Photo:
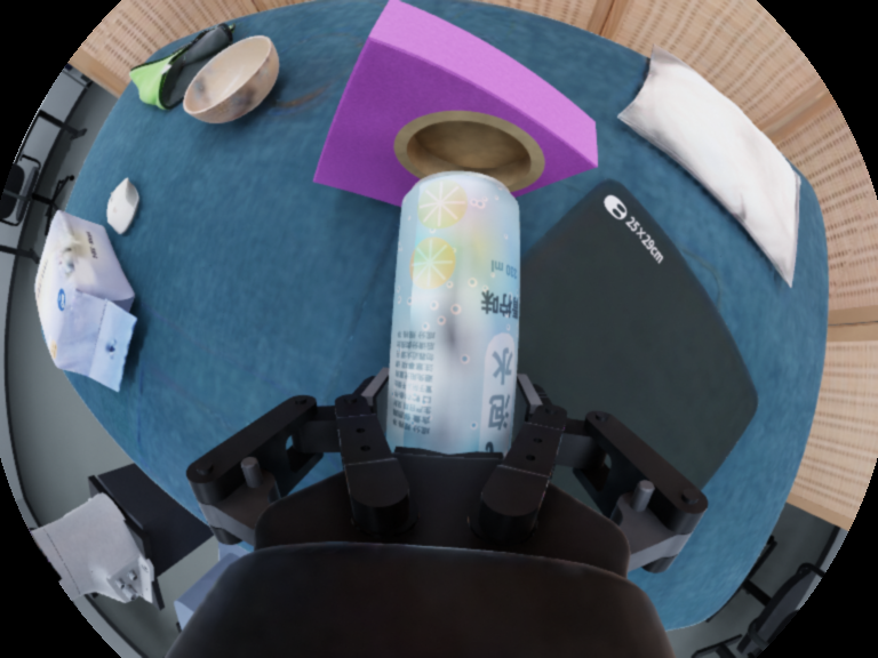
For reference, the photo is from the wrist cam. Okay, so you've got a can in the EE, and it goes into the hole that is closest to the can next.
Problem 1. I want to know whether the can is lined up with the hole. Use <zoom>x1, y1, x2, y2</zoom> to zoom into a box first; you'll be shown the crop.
<zoom>230, 80, 670, 520</zoom>
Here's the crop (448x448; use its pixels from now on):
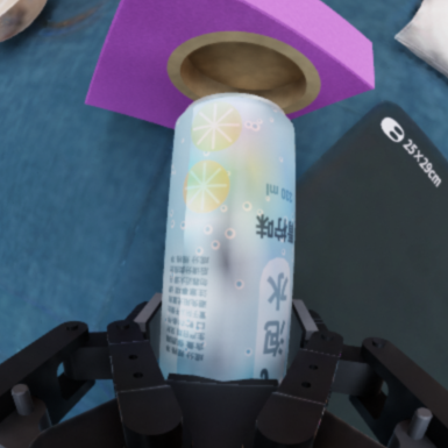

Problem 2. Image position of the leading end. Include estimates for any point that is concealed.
(235, 118)

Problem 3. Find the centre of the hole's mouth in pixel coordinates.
(242, 81)

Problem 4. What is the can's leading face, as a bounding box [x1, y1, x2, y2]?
[184, 91, 286, 139]

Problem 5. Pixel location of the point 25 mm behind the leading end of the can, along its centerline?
(232, 167)

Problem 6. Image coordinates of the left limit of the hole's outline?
(179, 73)

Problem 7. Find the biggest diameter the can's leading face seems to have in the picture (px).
103

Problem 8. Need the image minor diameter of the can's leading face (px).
47

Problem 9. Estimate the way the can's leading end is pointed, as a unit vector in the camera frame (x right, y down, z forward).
[0.06, -1.00, 0.06]

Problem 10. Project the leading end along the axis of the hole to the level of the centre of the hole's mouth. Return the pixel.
(240, 86)

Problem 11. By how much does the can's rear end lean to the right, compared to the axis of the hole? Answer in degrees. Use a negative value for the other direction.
5.9

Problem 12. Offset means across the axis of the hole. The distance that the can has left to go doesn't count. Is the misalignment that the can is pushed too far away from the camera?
Yes

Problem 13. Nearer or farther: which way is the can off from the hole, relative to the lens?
Farther

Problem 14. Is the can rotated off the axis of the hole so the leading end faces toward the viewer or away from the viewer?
away
